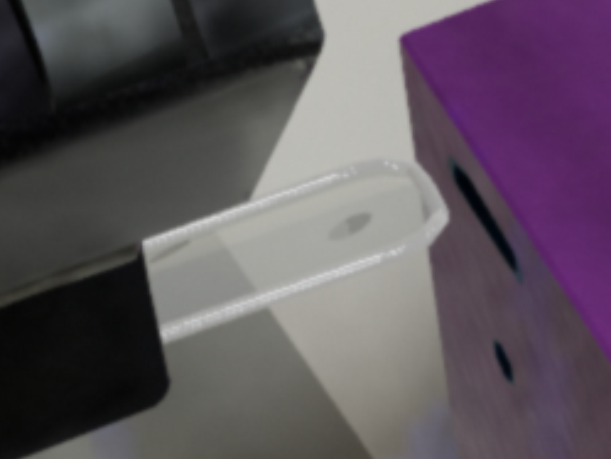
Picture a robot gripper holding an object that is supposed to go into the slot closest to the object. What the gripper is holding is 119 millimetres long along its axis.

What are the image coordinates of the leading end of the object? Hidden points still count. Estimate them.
(434, 186)

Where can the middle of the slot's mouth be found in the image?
(484, 214)

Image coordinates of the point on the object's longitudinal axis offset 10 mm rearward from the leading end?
(319, 229)

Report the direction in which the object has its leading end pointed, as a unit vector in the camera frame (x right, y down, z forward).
[0.91, -0.33, 0.25]

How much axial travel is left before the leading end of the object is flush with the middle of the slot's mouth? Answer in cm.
0.3 cm

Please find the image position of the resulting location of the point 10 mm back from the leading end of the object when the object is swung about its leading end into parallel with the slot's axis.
(319, 231)

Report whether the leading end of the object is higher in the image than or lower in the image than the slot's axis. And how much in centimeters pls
0.3 cm higher

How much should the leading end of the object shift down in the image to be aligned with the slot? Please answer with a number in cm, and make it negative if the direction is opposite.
0.3

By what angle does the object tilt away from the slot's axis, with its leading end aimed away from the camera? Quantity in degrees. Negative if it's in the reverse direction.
0
